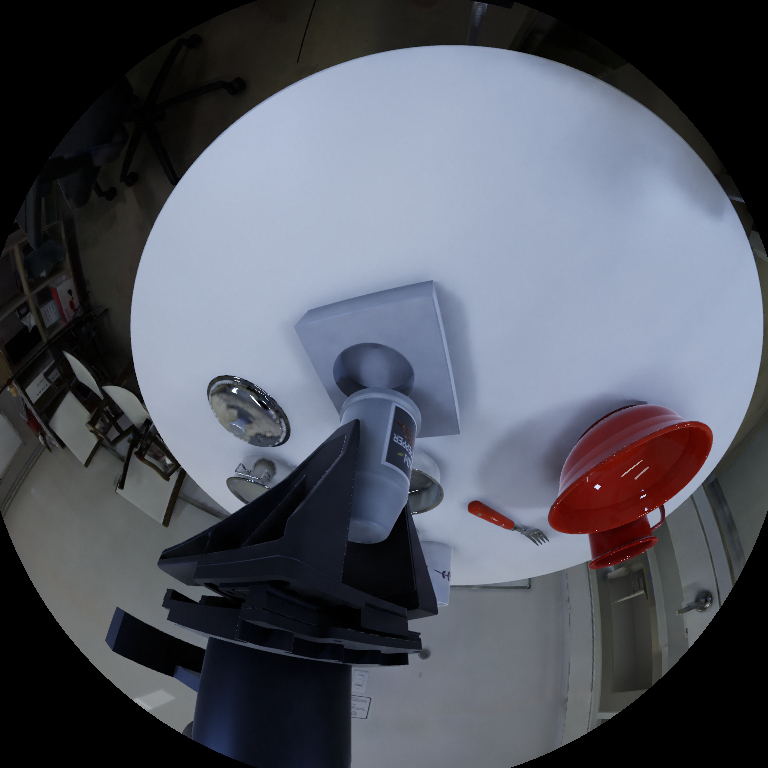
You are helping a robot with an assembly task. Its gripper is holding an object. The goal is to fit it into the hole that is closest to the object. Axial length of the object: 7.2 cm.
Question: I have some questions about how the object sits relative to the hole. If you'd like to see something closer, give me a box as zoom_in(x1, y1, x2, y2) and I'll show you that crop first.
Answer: zoom_in(270, 260, 590, 580)
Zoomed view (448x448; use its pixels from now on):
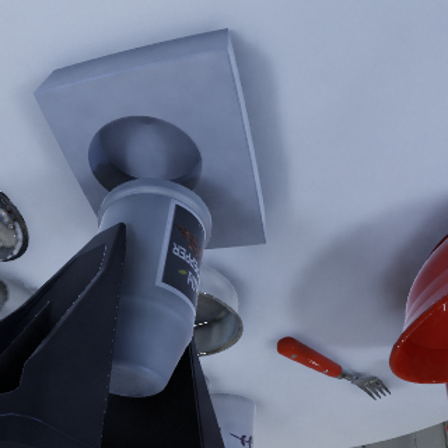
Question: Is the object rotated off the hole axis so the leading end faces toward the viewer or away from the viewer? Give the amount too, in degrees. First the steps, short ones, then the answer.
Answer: If it were straight, the object would be seen about 47° from end-on
It's seen about 43° from end-on
Its back end leans 47 - 43 = 4° toward the viewer, so its leading end points away from the viewer
Final answer: Away, 4°
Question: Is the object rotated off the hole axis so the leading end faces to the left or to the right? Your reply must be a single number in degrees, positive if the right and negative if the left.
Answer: 0
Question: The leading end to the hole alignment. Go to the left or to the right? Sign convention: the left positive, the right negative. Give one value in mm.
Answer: 10.7
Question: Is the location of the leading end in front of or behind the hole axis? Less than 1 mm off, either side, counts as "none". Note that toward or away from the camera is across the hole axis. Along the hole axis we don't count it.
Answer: Behind
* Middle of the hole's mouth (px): [143, 164]
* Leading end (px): [155, 220]
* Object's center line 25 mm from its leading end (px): [144, 266]
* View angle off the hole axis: 40°
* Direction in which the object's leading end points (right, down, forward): [0.14, -0.58, 0.80]
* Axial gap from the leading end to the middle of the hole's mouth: 14.7 mm
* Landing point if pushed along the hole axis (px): [160, 197]
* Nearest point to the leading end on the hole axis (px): [136, 187]
